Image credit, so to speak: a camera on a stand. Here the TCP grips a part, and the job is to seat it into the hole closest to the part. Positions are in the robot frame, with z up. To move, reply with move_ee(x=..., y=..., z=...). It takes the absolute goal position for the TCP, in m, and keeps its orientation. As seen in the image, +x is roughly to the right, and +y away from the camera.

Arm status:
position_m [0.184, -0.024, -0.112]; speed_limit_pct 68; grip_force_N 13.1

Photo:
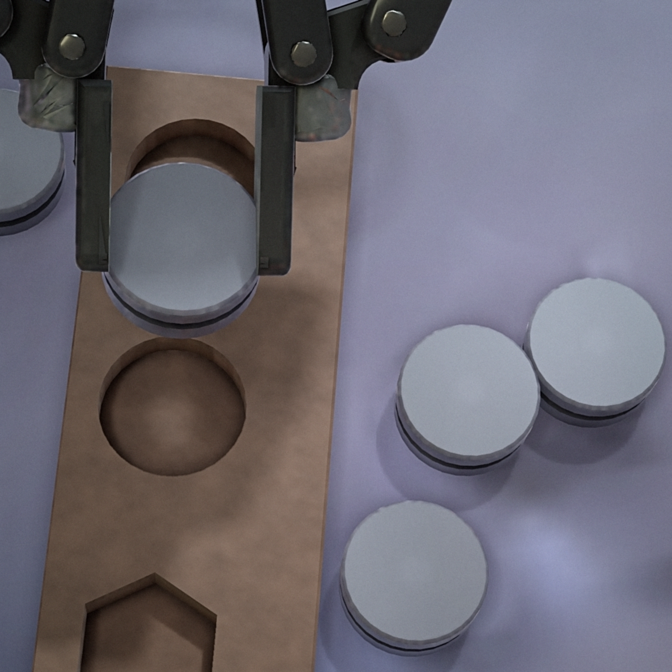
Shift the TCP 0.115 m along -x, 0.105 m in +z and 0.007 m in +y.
move_ee(x=0.069, y=-0.017, z=-0.007)
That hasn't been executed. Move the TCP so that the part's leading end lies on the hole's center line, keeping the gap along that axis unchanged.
move_ee(x=0.182, y=-0.034, z=-0.112)
